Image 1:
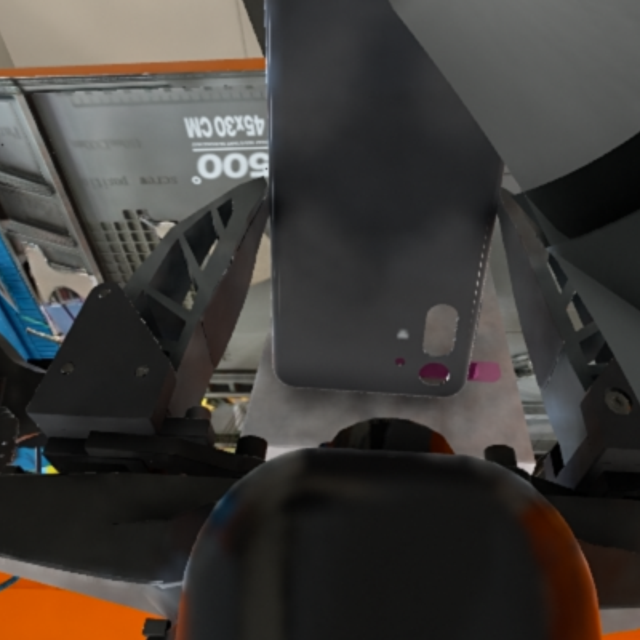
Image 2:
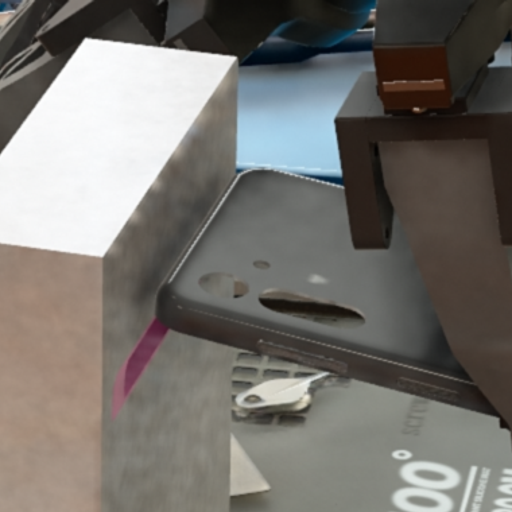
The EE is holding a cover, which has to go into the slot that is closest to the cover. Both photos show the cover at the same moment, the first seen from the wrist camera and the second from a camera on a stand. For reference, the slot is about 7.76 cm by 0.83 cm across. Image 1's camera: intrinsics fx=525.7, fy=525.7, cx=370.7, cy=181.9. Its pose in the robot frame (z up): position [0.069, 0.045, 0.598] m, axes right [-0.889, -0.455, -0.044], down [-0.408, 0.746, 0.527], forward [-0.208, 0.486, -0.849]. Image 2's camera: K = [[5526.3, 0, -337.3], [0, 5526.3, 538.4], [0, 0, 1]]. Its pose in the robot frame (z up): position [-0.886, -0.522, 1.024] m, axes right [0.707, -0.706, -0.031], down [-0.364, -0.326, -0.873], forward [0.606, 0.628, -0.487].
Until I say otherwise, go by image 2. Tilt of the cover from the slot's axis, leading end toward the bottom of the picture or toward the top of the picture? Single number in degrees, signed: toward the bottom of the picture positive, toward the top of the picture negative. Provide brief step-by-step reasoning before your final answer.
Leading end at (192, 238)
50 mm back along its center line: (403, 293)
If it were straight, that would be at (406, 267)
The difference has a component of 26.5 px toward the bottom of the picture
At about 4.43 px/mm, that's 26.5 / 4.43 = 6.0 mm
Its back end leans asin(6.0 / 50) = 7° that way, so its leading end points toward the top of the picture
Answer: -7

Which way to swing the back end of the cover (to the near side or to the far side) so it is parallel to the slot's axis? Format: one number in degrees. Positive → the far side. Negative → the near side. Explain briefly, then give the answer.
If it were straight, the cover would be seen about 76° from end-on
It's seen about 79° from end-on
Its back end leans 79 - 76 = 3° to the far side, so its leading end points to the near side
Answer: -3

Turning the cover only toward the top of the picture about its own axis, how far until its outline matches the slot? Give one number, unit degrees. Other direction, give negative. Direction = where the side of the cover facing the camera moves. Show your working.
Across its leading end, its midline runs from (191, 250) to (194, 226)
Matched to the slot, that would run from (191, 250) to (194, 226)
So it's rolled about 0°
Answer: 0
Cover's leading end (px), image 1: (368, 389)
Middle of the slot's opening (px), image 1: (387, 365)
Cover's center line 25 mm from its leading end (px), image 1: (372, 340)
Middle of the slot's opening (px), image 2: (172, 306)
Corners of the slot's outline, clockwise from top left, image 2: (219, 218), (218, 250), (124, 398), (124, 366)
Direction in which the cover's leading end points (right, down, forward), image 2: [-0.93, -0.26, 0.26]
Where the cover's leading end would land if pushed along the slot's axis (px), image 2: (182, 237)
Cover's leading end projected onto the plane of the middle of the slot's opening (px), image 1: (368, 393)
